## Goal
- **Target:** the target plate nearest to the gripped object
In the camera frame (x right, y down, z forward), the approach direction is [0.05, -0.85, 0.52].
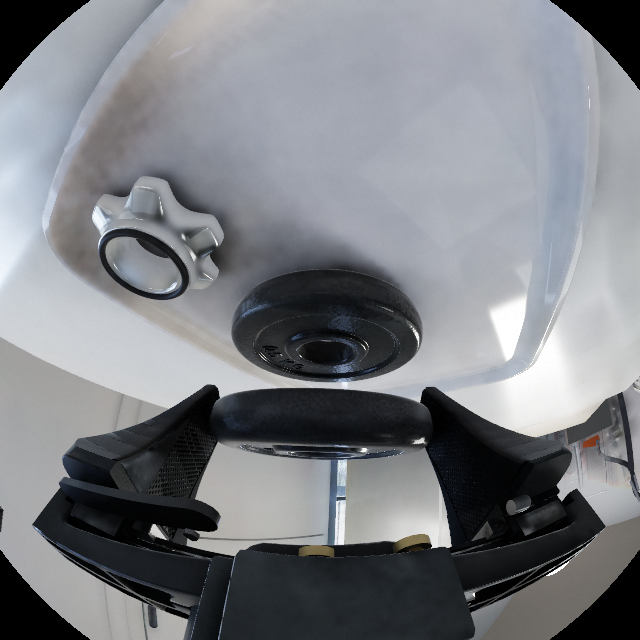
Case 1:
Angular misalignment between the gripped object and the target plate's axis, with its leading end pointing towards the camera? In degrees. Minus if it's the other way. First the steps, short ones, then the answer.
If it were straight, the gripped object would be seen about 80° from end-on
It's seen about 78° from end-on
Its rear end leans 80 - 78 = 2° nearer to the camera, so its leading end points further from the camera
=> -2
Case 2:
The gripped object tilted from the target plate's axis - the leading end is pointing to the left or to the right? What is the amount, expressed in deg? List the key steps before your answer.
Leading end at (321, 418)
10 mm back along its center line: (320, 441)
If it were straight, that would be at (320, 441)
The difference has a component of 0.2 px to the right
At about 2.34 px/mm, that's 0.2 / 2.34 = 0.1 mm
Its rear end leans asin(0.1 / 10) = 1° that way, so its leading end points to the left
=> left, 1°
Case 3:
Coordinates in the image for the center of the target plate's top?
(325, 355)
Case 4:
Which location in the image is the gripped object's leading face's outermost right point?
(422, 417)
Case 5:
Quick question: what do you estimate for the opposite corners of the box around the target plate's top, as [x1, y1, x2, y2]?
[233, 302, 418, 383]
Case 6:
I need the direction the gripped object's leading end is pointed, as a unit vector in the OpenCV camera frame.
[0.04, -0.84, 0.54]
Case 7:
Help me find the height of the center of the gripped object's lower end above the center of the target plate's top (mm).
31.0 mm
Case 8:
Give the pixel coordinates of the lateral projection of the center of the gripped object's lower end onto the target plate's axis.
(322, 419)
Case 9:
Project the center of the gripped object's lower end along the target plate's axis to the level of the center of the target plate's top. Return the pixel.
(324, 355)
